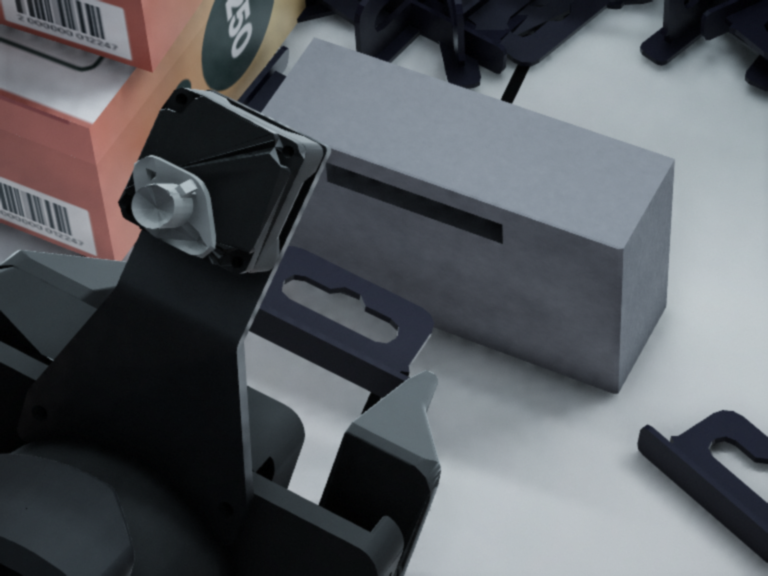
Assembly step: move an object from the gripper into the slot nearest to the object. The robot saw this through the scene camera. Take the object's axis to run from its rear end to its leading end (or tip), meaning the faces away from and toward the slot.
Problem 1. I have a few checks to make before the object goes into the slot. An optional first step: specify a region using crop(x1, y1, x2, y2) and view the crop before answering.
crop(240, 50, 570, 380)
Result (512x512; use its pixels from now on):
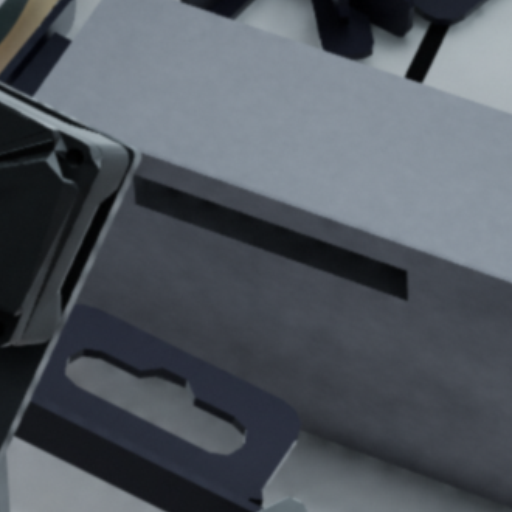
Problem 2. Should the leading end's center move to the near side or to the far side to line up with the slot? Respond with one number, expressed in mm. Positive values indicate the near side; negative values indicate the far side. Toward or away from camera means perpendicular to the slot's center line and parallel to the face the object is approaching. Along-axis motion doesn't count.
-3.0
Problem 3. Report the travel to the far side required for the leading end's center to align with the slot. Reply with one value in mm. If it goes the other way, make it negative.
3.0
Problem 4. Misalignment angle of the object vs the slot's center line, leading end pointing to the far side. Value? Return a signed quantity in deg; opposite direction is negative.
6.4
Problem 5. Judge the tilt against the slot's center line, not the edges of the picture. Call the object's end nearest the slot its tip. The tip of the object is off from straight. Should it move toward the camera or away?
toward
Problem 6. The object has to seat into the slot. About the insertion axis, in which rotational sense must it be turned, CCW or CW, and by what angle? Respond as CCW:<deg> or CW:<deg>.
CCW:9.5
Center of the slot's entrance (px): (269, 237)
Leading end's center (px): (188, 357)
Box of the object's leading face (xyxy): [76, 298, 302, 417]
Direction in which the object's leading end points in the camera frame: [0.45, -0.63, 0.63]
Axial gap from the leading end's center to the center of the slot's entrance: 28.1 mm
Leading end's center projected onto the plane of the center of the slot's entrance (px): (273, 225)
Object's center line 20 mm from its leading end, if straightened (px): (125, 455)
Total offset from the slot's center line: 3.1 mm
